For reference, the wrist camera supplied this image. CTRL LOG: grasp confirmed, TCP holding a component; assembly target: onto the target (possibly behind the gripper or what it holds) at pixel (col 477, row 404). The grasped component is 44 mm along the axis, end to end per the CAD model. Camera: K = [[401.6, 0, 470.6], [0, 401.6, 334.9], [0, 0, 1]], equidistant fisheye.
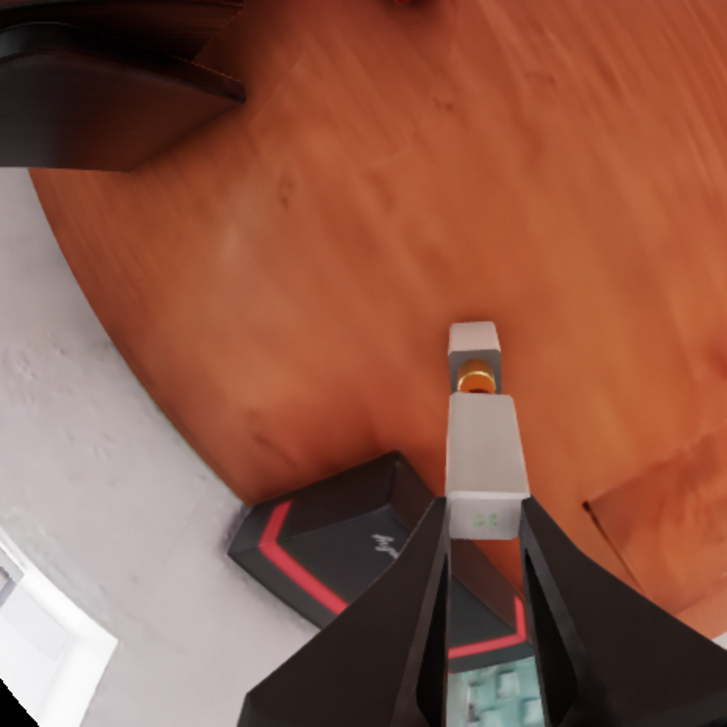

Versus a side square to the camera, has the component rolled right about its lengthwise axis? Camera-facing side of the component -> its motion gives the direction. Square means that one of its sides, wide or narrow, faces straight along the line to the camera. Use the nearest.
Yes
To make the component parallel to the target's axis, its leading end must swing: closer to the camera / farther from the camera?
Farther
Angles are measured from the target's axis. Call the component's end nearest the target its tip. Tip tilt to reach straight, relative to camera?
6° away from the camera.
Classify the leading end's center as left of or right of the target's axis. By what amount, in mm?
0 mm
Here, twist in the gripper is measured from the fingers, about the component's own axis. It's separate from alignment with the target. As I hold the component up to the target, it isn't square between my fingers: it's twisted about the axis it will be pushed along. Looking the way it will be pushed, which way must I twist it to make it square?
Counterclockwise
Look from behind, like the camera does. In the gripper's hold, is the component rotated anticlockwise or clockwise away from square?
It's rotated clockwise by 8 degrees.
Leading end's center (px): [479, 418]
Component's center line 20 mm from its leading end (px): [481, 458]
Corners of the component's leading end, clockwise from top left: [450, 391], [514, 395], [505, 441], [446, 438]
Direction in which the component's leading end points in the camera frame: [-0.02, -0.47, 0.88]
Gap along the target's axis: 5 mm
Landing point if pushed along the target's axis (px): [478, 409]
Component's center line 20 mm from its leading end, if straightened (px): [481, 453]
